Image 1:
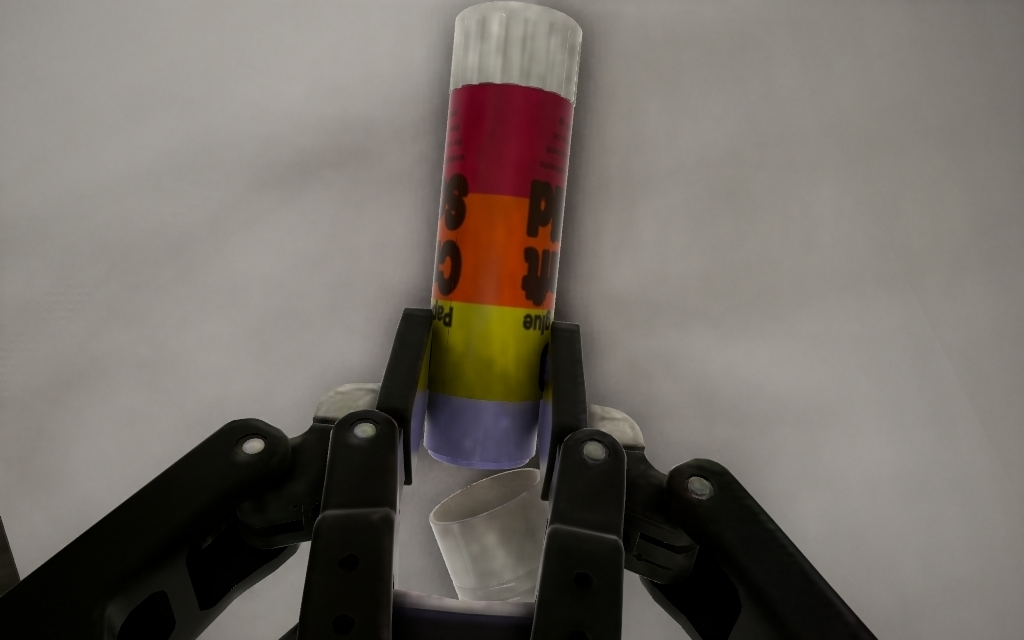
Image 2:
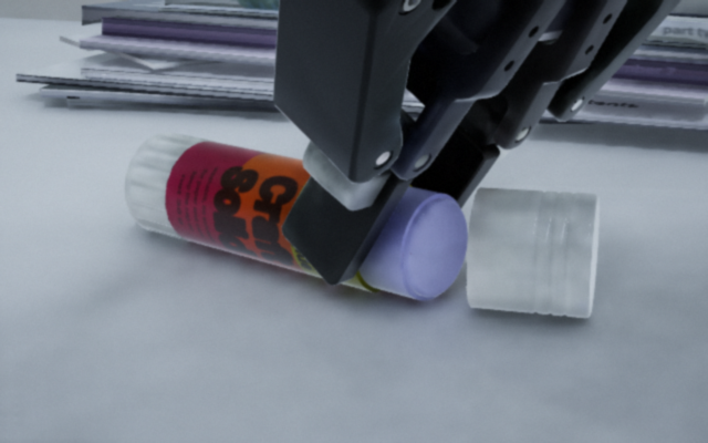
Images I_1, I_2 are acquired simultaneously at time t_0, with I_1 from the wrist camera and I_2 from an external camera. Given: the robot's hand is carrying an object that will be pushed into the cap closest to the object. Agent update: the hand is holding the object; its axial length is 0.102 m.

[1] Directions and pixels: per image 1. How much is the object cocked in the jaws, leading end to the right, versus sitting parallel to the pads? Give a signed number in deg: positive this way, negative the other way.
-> 0

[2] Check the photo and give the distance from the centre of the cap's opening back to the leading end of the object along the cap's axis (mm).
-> 9 mm

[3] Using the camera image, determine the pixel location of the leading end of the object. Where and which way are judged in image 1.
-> (478, 456)

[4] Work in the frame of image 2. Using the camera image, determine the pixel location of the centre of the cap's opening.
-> (475, 247)

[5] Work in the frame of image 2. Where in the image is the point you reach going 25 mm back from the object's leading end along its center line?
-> (362, 230)

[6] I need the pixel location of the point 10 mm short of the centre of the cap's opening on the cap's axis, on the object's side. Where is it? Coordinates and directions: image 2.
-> (434, 244)

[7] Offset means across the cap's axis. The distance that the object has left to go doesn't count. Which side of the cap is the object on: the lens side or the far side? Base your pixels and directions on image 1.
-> the far side

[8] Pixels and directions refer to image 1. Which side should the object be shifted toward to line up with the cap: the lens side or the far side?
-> the lens side

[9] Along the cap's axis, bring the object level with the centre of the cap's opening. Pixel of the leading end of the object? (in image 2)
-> (476, 251)

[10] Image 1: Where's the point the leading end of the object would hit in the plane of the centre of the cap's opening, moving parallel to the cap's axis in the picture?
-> (491, 490)

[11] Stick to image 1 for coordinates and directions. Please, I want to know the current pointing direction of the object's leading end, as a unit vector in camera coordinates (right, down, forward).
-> [-0.09, 0.99, 0.04]

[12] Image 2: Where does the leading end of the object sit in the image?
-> (440, 249)

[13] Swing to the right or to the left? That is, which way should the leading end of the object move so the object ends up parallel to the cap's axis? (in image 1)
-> right

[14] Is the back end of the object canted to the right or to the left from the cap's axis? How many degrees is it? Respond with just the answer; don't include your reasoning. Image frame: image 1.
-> right, 26 degrees

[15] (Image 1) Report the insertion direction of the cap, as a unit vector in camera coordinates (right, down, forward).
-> [0.35, 0.93, 0.05]

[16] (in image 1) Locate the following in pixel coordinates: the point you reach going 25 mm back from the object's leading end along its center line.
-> (488, 353)

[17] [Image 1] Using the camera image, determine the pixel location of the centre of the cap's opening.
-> (485, 494)

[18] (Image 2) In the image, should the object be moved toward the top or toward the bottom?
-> Top

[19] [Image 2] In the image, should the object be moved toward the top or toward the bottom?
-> Top
